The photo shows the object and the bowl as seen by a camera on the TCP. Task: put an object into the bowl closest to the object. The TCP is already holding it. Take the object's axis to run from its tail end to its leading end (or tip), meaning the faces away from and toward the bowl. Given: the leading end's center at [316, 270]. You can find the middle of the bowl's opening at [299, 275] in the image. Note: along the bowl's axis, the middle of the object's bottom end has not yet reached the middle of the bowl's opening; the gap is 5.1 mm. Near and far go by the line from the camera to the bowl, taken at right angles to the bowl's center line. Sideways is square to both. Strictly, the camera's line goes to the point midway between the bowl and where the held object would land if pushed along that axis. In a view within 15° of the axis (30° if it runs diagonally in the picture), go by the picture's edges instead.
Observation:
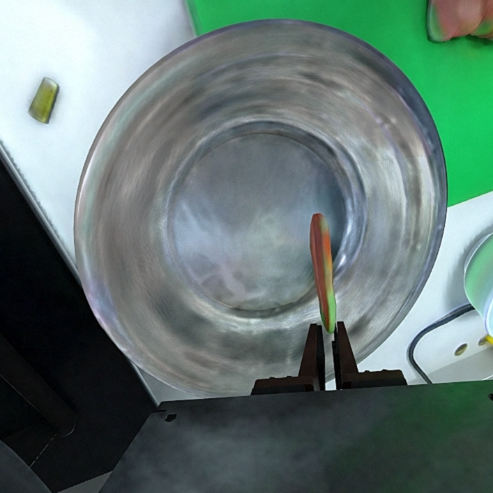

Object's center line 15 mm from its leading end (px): [324, 284]
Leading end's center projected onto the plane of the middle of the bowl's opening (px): [313, 267]
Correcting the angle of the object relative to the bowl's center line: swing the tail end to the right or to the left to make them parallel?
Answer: Right
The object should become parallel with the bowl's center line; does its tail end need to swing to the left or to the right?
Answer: Right
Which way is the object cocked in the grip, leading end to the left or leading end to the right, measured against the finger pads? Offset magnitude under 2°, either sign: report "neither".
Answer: Left
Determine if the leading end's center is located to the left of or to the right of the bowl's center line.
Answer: Right
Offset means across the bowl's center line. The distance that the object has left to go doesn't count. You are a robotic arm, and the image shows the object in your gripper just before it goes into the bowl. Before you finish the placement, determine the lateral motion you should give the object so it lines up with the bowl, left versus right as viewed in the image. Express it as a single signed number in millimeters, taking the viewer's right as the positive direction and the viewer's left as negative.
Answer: -9 mm
